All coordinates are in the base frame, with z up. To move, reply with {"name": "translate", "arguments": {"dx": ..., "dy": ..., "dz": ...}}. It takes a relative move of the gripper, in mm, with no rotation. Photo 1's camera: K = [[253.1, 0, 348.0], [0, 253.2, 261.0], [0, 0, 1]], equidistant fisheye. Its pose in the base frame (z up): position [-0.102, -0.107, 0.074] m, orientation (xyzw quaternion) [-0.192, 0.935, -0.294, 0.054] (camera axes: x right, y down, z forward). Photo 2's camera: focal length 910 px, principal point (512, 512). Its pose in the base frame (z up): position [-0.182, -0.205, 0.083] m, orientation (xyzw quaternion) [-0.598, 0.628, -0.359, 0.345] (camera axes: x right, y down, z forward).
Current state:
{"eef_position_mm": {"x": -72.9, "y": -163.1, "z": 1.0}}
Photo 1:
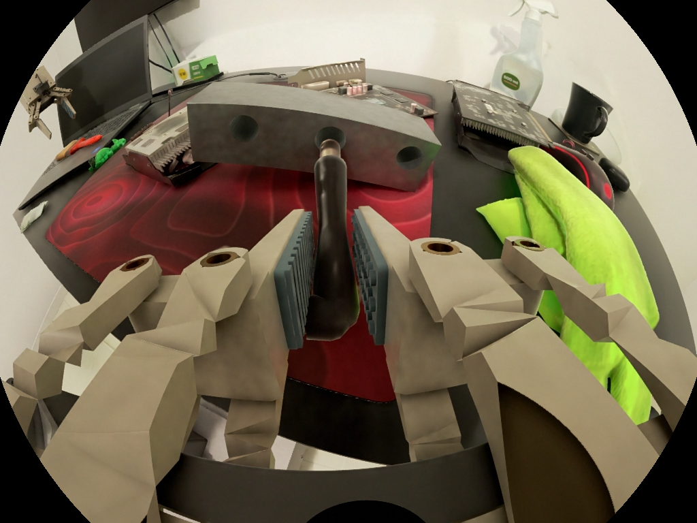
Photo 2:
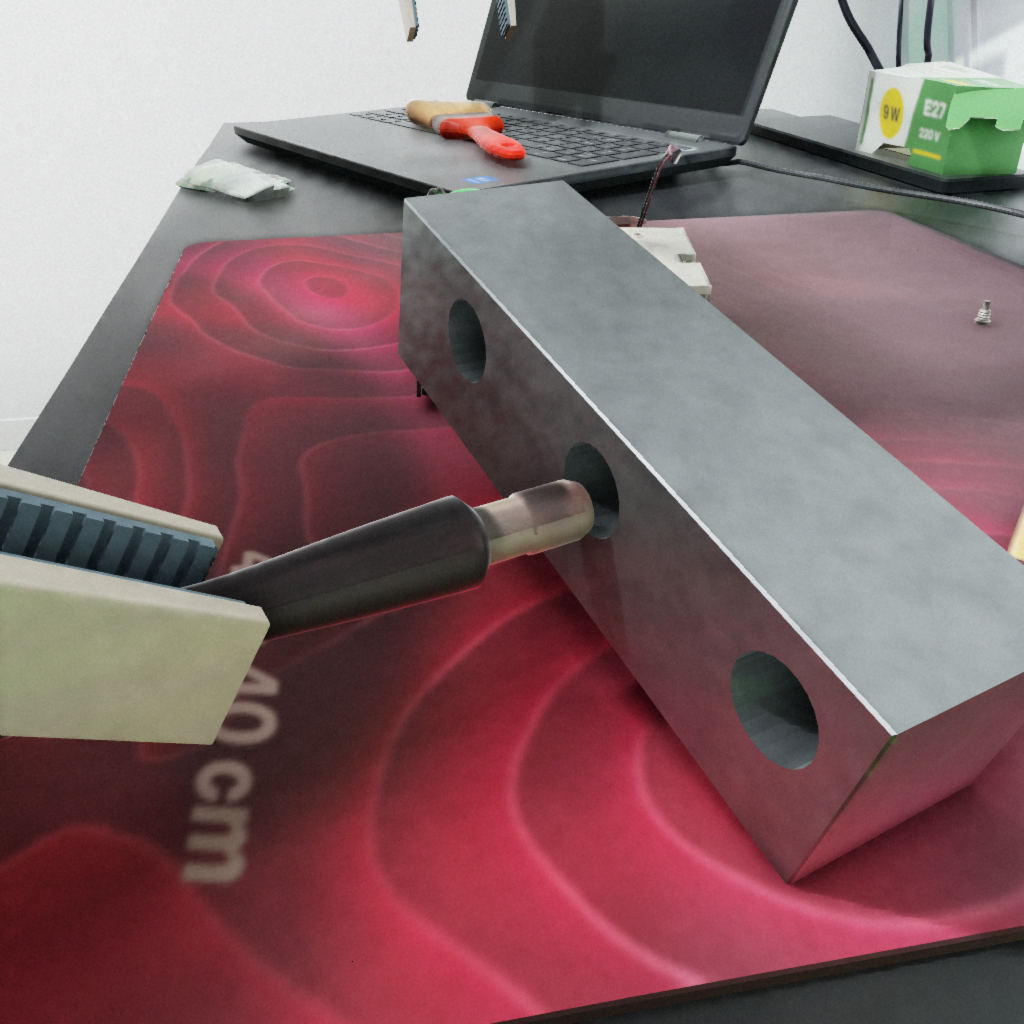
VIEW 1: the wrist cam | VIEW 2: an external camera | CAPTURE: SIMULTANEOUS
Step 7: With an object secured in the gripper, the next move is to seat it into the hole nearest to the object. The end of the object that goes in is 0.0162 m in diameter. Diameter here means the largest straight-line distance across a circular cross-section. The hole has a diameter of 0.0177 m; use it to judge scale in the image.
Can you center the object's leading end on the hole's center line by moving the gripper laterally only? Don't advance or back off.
{"name": "translate", "arguments": {"dx": -0.3, "dy": -0.1, "dz": 2.9}}
